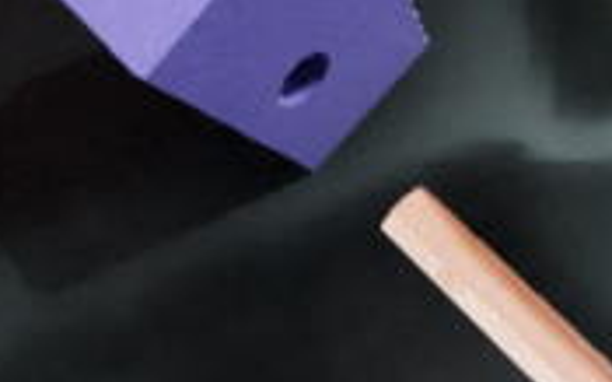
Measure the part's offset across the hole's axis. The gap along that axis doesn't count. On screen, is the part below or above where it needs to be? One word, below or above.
below
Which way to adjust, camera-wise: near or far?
Far.
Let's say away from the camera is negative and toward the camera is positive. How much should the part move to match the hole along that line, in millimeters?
-2.9 mm
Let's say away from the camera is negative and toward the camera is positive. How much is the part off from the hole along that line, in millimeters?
+2.9 mm
